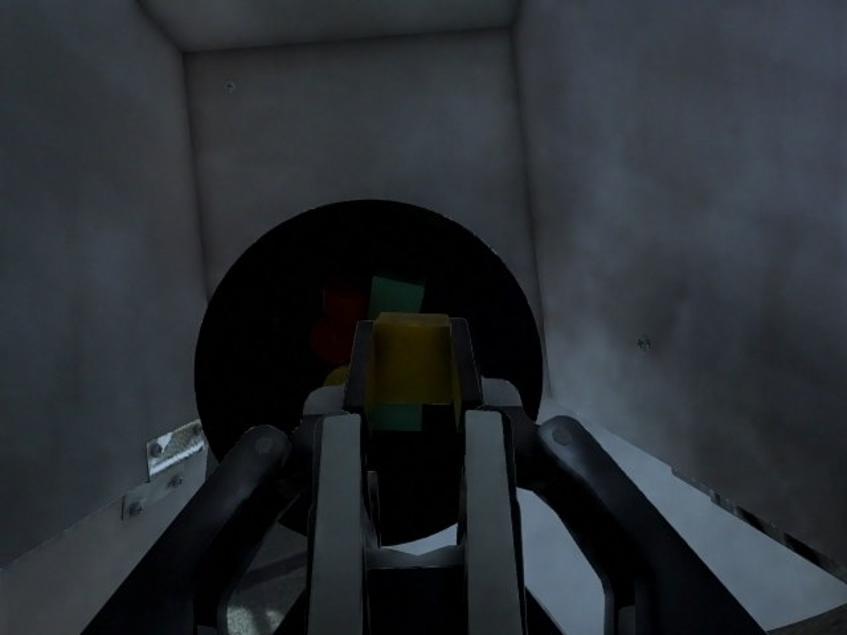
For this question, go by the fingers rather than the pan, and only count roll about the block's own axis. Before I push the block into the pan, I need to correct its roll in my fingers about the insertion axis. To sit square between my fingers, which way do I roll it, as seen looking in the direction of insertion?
Counterclockwise

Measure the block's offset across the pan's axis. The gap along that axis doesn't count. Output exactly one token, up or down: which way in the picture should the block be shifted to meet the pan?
down

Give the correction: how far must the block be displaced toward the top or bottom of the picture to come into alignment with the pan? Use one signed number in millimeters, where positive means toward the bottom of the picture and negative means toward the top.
+13.8 mm

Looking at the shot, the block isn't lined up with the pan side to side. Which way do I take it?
Left

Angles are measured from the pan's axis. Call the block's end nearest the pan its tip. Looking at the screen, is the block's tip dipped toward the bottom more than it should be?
No

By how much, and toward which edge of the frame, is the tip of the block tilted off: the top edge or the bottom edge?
9.3° toward the top edge
